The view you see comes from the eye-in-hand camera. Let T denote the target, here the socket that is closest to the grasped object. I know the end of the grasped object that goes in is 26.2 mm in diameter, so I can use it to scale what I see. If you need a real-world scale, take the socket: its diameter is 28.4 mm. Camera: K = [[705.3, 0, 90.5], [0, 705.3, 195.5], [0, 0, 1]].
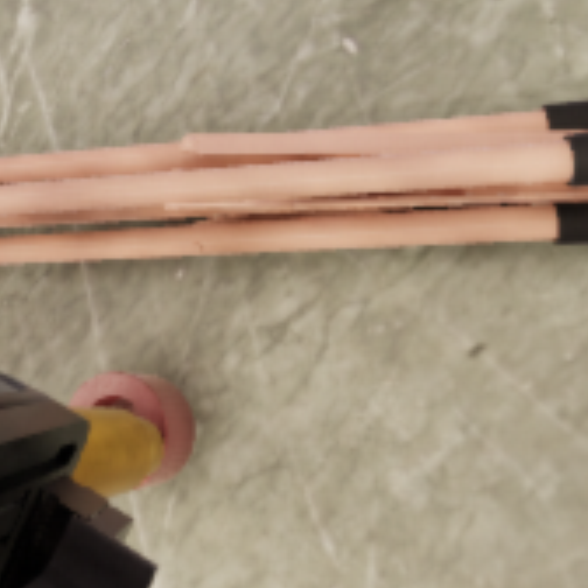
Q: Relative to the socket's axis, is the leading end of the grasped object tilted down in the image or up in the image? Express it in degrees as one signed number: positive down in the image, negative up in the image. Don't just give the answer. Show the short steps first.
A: Leading end at (137, 447)
30 mm back along its center line: (104, 452)
If it were straight, that would be at (104, 451)
The difference has a component of 0.2 px down in the image
At about 2.89 px/mm, that's 0.2 / 2.89 = 0.1 mm
Its tail end leans asin(0.1 / 30) = 0° that way
So: 0
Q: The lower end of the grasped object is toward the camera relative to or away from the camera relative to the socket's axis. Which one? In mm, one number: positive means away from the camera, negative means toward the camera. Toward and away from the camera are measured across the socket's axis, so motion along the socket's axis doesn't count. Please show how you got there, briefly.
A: Leading end at (137, 447), socket at (113, 430)
Gap along the axis ≈ 0.7 mm
Pushed straight in, it lands at (138, 447)
Its miss has a component of 23.7 px toward the camera
Scale that way ≈ 2.21 px/mm
Offset = 23.7 / 2.21 = 10.7 mm
So: -10.7
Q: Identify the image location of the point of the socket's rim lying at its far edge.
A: (82, 434)
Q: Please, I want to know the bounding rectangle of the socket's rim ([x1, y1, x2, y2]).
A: [82, 395, 144, 467]
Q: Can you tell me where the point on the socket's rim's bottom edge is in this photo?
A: (116, 467)
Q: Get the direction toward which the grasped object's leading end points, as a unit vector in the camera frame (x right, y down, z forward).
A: [0.47, 0.25, 0.85]
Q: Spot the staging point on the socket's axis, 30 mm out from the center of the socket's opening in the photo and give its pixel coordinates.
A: (78, 433)
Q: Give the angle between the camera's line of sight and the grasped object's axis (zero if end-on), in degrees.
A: 25°
